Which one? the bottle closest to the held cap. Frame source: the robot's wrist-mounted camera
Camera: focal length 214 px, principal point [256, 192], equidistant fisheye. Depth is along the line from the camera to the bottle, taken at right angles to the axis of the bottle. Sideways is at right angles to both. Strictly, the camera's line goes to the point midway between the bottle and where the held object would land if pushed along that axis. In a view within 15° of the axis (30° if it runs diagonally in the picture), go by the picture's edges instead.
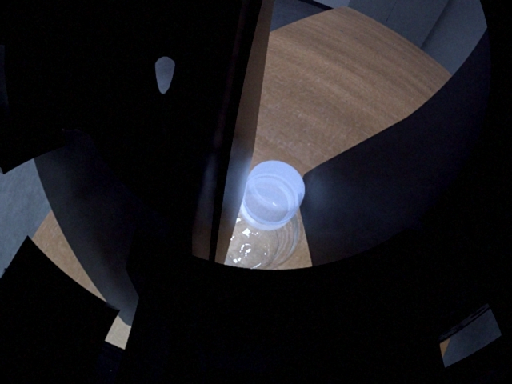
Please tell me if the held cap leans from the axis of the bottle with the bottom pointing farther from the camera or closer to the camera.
closer

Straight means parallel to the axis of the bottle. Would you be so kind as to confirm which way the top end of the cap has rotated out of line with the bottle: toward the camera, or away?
Away

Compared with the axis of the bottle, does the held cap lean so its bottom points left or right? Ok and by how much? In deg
1.3° left
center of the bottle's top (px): [267, 202]
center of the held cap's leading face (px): [270, 197]
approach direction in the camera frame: [-0.10, 0.40, 0.91]
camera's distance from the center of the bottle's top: 11.1 cm
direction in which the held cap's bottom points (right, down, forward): [-0.17, 0.47, 0.87]
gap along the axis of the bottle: 7.9 mm
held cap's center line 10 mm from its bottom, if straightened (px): [274, 189]
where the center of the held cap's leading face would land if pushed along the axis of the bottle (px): [268, 203]
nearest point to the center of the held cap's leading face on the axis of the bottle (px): [269, 196]
